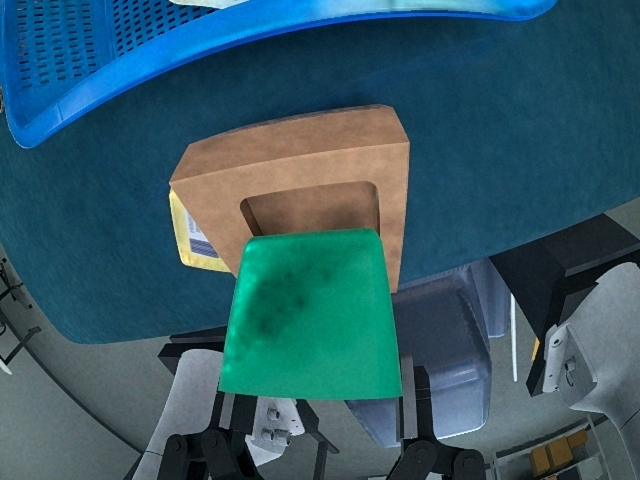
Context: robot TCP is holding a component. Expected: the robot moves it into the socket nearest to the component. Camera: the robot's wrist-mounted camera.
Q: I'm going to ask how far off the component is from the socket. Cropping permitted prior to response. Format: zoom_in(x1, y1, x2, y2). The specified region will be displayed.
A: zoom_in(90, 90, 480, 480)
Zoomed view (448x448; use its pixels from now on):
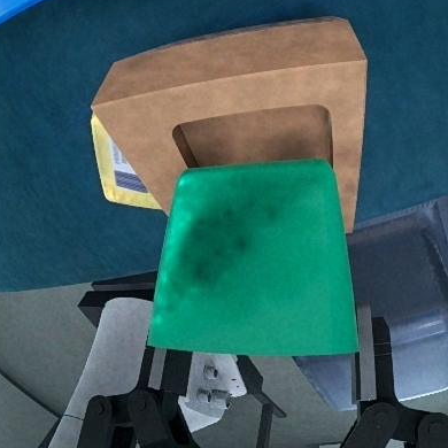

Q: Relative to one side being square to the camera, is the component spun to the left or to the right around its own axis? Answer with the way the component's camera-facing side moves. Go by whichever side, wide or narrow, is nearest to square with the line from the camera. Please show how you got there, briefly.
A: Across its leading end, its midline runs from (207, 203) to (329, 196)
Square to the camera, that would run from (205, 199) to (328, 200)
So it's rolled about 10° to the left
Answer: left

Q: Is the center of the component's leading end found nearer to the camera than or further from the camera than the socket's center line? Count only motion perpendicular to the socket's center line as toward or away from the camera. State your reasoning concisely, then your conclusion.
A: Leading end at (266, 200), socket at (263, 177)
Gap along the axis ≈ 6.7 mm
Pushed straight in, it lands at (266, 188)
Its miss has a component of 11.1 px further from the camera
Scale that way ≈ 1.32 px/mm
Offset = 11.1 / 1.32 = 8.4 mm
Answer: further

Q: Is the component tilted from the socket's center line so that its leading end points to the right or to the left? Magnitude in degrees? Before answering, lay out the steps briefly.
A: Leading end at (266, 200)
50 mm back along its center line: (265, 313)
If it were straight, that would be at (269, 310)
The difference has a component of 4.0 px to the left
At about 2.59 px/mm, that's 4.0 / 2.59 = 1.5 mm
Its back end leans asin(1.5 / 50) = 2° that way, so its leading end points to the right
Answer: right, 2°

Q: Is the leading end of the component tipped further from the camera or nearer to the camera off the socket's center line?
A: nearer

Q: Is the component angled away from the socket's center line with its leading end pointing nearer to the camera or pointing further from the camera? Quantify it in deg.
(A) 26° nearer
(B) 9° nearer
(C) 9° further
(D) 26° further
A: B
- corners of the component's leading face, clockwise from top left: (177, 165), (330, 153), (329, 224), (227, 228)
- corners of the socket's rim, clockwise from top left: (164, 124), (332, 101), (333, 213), (219, 225)
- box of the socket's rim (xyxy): [164, 101, 333, 225]
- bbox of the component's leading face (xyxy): [177, 153, 330, 228]
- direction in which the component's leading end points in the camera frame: [0.01, -0.87, 0.49]
